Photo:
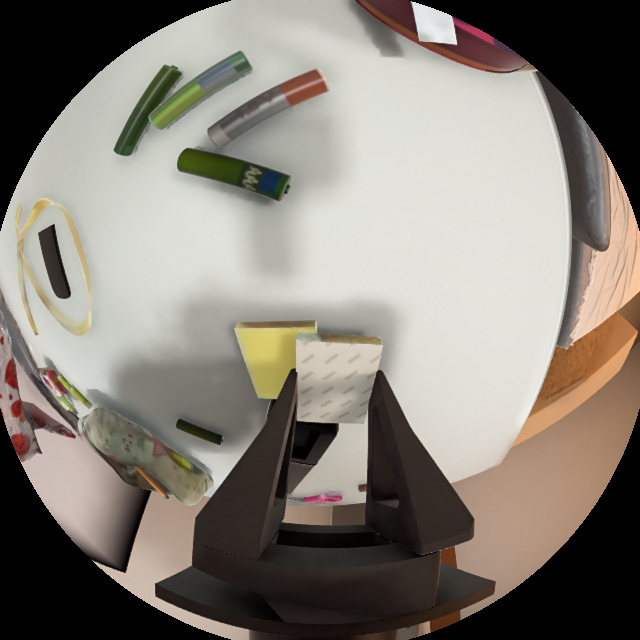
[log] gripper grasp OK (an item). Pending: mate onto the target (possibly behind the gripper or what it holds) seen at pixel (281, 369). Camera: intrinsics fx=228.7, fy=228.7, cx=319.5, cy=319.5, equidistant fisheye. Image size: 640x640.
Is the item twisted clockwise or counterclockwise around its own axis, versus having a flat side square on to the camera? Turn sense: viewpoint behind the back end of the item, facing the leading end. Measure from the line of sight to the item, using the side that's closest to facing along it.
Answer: Clockwise

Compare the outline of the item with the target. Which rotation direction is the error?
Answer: Clockwise

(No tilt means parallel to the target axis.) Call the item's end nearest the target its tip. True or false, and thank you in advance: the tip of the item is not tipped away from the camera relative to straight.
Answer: False

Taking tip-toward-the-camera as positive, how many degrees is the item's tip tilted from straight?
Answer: -8 degrees

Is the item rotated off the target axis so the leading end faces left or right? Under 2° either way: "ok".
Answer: ok

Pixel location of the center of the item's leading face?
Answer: (334, 379)

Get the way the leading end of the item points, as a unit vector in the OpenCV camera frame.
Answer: [0.03, -0.41, 0.91]

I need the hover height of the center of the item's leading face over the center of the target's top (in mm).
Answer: 3.7

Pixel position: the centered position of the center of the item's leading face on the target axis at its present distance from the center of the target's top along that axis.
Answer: (280, 374)

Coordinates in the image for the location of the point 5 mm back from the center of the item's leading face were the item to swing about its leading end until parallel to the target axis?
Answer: (334, 386)

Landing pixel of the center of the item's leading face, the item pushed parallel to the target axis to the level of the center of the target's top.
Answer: (334, 373)
